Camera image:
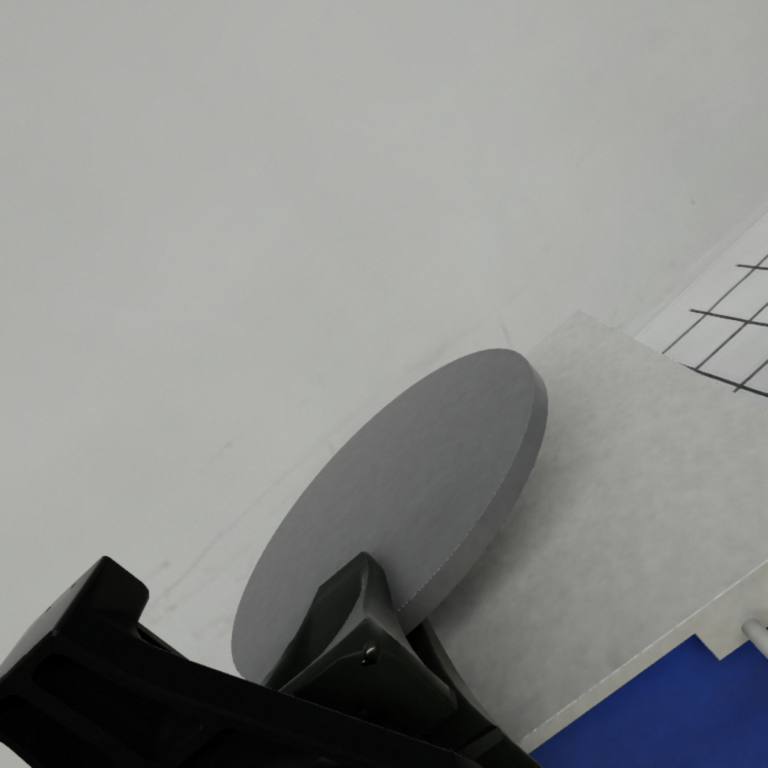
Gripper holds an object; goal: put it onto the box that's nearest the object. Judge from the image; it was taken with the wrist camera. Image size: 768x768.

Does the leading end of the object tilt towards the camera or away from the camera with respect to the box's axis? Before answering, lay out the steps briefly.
If it were straight, the object would be seen about 64° from end-on
It's seen about 68° from end-on
Its back end leans 68 - 64 = 4° away from the camera, so its leading end points towards the camera
Final answer: towards

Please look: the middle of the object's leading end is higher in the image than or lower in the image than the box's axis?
lower
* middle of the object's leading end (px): (384, 504)
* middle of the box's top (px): (499, 503)
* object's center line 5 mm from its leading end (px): (375, 495)
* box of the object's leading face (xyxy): [245, 361, 547, 696]
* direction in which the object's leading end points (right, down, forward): [0.69, 0.68, 0.24]
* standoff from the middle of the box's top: 38.3 mm
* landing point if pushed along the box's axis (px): (448, 563)
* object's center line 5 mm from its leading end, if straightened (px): (376, 495)
